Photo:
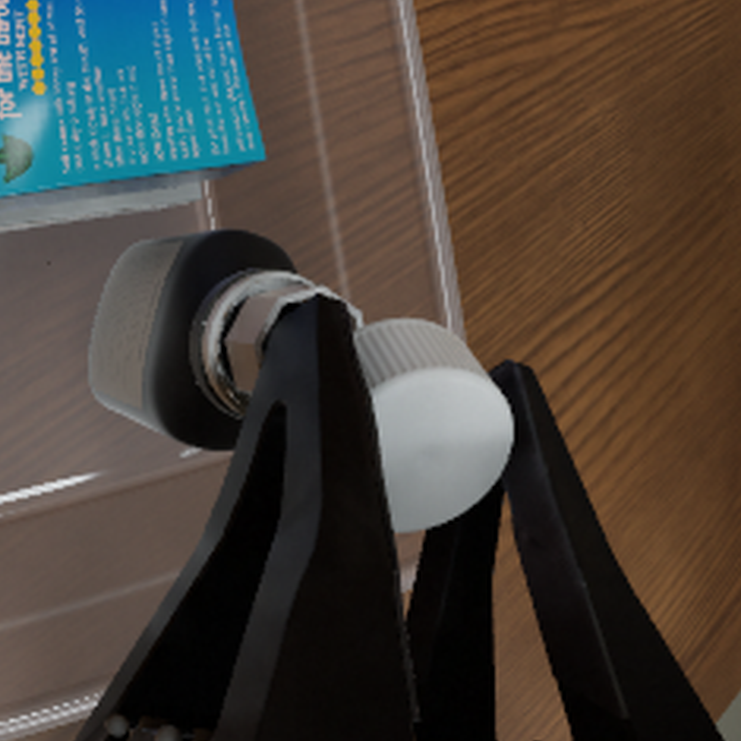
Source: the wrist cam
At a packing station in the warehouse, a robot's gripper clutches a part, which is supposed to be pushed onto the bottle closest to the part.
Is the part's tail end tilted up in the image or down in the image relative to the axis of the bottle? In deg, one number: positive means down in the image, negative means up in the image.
26.2
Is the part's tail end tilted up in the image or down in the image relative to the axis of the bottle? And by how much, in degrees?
down, 26.2°
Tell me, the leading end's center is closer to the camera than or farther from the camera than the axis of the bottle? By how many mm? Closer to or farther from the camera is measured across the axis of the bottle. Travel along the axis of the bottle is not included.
farther, 2 mm
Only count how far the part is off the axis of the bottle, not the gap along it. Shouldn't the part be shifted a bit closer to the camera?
Yes
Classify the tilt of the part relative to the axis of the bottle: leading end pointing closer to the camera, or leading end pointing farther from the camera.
farther
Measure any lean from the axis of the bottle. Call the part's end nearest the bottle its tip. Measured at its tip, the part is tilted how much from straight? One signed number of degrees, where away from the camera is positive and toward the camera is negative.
+9.9°
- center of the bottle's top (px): (314, 352)
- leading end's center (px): (390, 401)
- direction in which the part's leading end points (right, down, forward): [-0.32, -0.32, 0.89]
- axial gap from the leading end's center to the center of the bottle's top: 23 mm
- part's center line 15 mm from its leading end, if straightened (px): (448, 412)
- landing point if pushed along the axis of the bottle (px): (316, 387)
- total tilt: 27.8°
